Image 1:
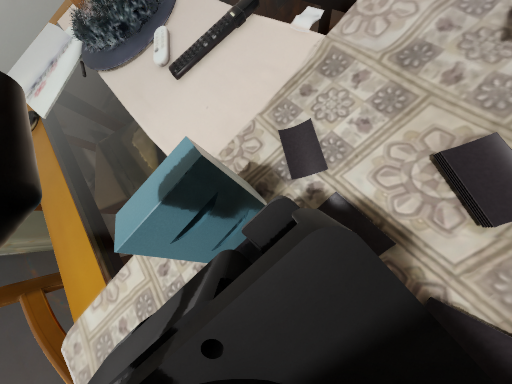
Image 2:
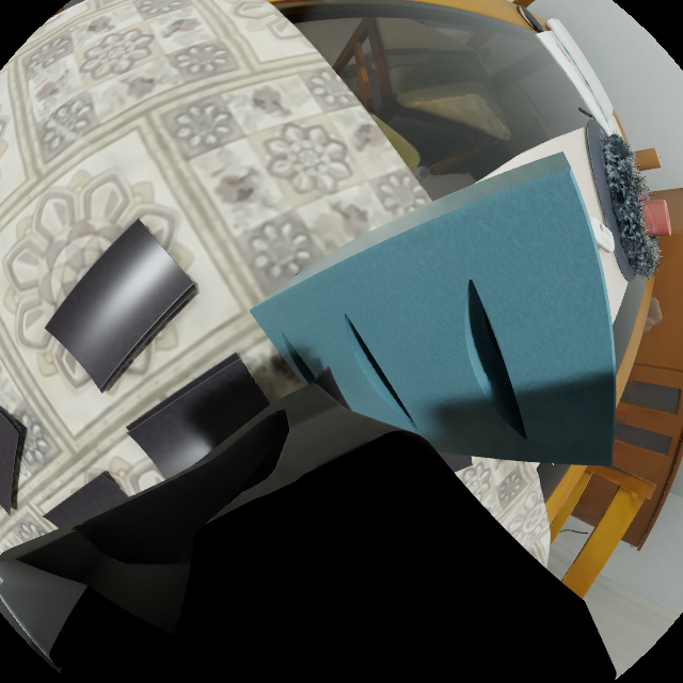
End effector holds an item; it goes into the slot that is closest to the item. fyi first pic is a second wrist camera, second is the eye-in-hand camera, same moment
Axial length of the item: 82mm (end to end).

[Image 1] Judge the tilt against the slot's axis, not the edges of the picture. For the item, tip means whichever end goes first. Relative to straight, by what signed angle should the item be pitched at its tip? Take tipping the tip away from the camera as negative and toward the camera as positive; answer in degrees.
-7°
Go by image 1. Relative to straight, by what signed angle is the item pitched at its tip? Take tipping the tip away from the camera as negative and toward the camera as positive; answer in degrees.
+7°
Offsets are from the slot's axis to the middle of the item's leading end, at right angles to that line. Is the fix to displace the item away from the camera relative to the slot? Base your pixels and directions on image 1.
Yes
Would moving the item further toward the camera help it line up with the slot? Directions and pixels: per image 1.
No
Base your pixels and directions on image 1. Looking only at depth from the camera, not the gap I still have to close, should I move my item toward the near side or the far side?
Toward the far side.
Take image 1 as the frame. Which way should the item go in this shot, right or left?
It should go left.
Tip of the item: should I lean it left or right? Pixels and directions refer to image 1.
Right.
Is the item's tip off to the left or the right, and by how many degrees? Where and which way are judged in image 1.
The left, 2°
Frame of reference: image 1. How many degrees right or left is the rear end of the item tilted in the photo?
2° right.
